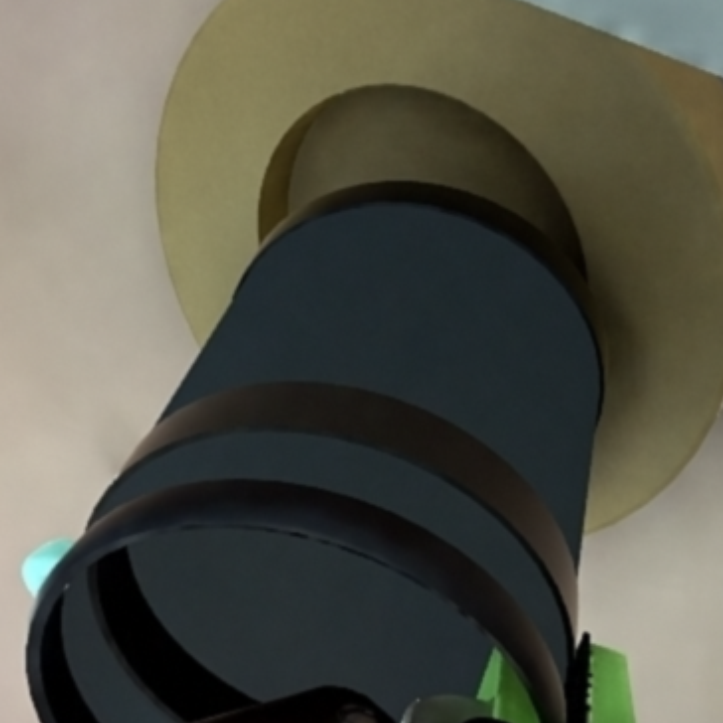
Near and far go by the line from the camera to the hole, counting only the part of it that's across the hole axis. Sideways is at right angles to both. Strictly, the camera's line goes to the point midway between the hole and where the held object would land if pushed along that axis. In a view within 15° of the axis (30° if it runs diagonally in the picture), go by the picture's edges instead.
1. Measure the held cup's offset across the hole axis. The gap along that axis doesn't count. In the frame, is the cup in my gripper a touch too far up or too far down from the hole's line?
down
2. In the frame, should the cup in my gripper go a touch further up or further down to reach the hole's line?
up
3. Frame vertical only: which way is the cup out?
Toward the bottom
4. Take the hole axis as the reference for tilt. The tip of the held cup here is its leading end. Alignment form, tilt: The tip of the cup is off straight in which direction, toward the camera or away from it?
The tip is off straight by 8° away from the camera.
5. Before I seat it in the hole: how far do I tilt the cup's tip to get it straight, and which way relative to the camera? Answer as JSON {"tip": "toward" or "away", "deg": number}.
{"tip": "toward", "deg": 8}
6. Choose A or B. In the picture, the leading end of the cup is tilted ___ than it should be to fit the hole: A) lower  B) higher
B
